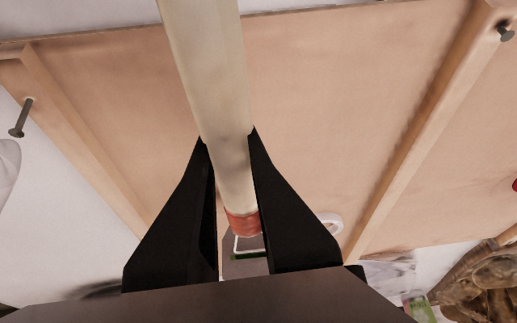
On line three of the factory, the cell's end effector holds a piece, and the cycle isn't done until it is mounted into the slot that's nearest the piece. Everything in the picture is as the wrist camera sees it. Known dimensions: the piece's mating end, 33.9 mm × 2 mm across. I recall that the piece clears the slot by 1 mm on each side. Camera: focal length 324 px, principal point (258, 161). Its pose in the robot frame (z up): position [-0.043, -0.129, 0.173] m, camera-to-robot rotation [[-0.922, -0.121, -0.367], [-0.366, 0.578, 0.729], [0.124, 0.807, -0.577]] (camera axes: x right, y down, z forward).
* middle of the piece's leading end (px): (254, 251)
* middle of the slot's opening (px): (255, 255)
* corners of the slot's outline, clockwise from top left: (234, 255), (275, 251), (276, 255), (234, 259)
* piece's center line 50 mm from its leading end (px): (248, 227)
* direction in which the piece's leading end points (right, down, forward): [0.06, 0.57, 0.82]

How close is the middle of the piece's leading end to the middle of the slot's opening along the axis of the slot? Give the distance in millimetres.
Can't tell exactly at this size: probably 0 to 29 mm. A closer look would help.
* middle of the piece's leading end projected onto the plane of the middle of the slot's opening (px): (254, 254)

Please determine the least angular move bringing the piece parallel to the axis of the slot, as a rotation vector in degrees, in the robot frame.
[0, 0, -1]

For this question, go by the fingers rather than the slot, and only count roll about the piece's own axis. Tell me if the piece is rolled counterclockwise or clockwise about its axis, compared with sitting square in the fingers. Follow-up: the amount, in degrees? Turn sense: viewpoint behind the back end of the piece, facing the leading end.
clockwise, 1 degree

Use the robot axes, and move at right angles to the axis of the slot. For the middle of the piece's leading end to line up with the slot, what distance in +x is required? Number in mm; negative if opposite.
-0.4

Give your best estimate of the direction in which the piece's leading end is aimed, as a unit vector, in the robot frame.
[-0.43, 0.90, 0.00]

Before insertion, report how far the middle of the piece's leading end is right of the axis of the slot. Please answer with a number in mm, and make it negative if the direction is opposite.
-0.4

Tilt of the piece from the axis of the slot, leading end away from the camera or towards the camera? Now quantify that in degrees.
0 degrees

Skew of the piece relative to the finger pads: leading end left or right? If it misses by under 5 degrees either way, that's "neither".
neither
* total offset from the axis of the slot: 0.9 mm
